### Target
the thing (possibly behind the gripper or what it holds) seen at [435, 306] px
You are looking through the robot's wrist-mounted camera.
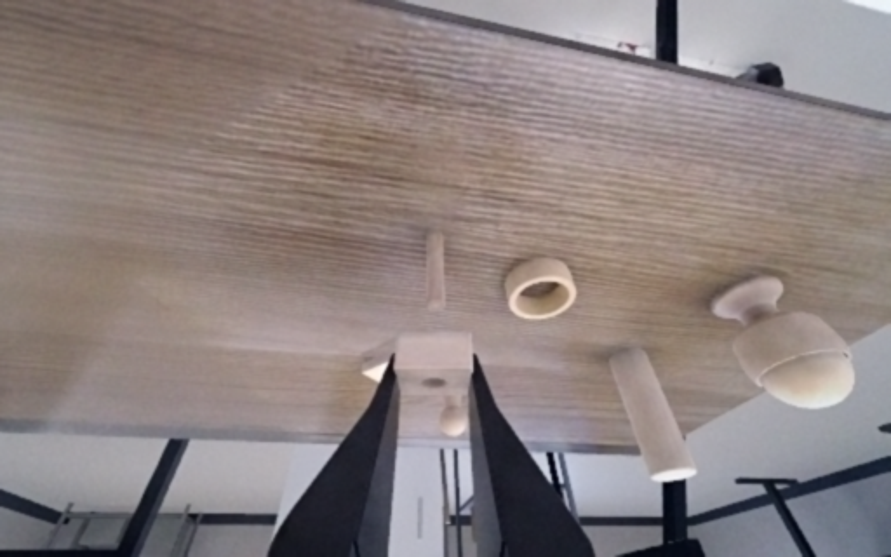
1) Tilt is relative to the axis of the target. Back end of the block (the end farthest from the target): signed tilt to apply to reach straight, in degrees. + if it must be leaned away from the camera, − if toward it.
-6°

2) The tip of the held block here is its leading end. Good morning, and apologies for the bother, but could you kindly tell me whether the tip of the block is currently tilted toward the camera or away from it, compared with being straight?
Toward

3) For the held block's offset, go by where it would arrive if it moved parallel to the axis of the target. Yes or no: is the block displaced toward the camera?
No

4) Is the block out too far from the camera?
Yes

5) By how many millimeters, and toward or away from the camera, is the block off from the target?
2.4 mm away from the camera.
